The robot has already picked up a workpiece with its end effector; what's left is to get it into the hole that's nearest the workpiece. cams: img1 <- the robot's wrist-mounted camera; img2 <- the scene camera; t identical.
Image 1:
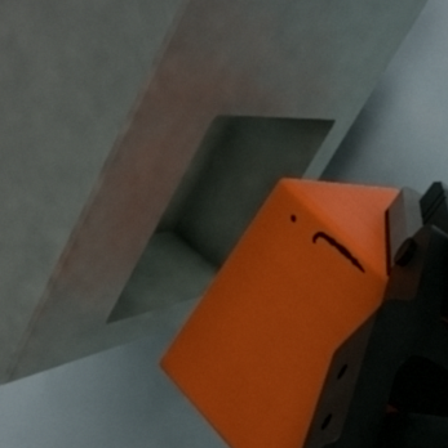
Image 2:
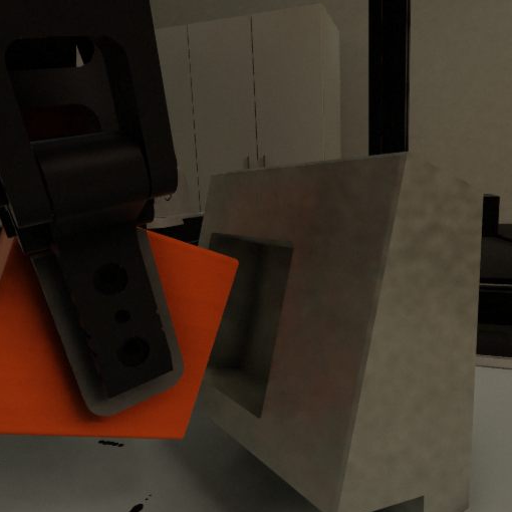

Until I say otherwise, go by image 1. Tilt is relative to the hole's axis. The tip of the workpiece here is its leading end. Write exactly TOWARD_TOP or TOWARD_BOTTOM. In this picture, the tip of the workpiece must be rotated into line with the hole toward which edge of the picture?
TOWARD_BOTTOM
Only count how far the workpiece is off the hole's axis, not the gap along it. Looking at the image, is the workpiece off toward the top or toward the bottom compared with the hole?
It's off toward the bottom of the image.
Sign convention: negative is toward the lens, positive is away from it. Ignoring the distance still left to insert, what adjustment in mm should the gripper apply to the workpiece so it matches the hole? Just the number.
-7.8
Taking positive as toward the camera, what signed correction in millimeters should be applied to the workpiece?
+7.8 mm
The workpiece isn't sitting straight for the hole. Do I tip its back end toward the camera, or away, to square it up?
Away
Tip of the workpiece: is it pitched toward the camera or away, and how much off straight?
Away, 5.1°
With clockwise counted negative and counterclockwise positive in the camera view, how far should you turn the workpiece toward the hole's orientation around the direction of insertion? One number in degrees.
+2.0°
